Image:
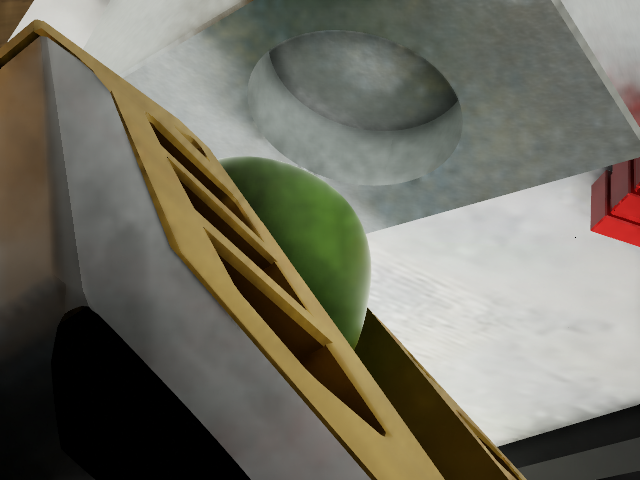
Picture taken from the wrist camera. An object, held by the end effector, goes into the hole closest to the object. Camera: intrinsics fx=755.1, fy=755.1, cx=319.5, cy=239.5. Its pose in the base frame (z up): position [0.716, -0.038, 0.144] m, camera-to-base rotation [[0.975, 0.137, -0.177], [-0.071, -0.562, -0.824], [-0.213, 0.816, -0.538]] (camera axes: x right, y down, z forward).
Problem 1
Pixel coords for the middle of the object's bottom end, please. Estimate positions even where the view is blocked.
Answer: (269, 221)
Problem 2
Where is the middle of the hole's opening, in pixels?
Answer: (352, 116)
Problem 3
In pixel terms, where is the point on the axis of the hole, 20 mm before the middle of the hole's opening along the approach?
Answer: (323, 228)
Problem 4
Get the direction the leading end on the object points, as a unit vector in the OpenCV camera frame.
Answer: [0.20, -0.77, 0.61]
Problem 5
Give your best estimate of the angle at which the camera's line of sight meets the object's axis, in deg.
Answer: 52 degrees
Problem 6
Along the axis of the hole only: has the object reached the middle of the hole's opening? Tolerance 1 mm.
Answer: no
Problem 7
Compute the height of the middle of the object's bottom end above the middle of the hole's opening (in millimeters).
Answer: 21.7 mm
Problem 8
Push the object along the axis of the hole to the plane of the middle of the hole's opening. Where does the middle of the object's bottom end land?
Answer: (307, 99)
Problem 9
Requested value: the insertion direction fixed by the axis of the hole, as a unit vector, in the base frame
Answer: [0.00, 0.00, -1.00]
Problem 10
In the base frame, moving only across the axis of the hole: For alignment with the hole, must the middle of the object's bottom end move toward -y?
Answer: yes
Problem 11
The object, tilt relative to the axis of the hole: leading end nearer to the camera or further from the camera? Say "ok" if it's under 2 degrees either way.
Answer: further
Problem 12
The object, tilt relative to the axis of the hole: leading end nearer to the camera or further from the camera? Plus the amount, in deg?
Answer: further, 5 degrees
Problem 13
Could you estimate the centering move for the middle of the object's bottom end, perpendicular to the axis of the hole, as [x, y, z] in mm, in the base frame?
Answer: [6.6, -2.4, 0.0]
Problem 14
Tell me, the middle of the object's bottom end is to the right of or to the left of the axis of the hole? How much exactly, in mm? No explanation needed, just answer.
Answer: left, 7.0 mm
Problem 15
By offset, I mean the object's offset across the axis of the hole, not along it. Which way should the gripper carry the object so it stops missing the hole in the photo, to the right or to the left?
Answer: It should carry it to the right.
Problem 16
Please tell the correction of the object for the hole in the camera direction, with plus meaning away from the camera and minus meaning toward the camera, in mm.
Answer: +0.7 mm
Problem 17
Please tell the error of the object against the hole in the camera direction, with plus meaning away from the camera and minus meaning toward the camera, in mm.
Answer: -0.7 mm
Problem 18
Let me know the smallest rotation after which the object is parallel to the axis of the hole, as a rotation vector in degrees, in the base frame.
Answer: [5, -1, 0]
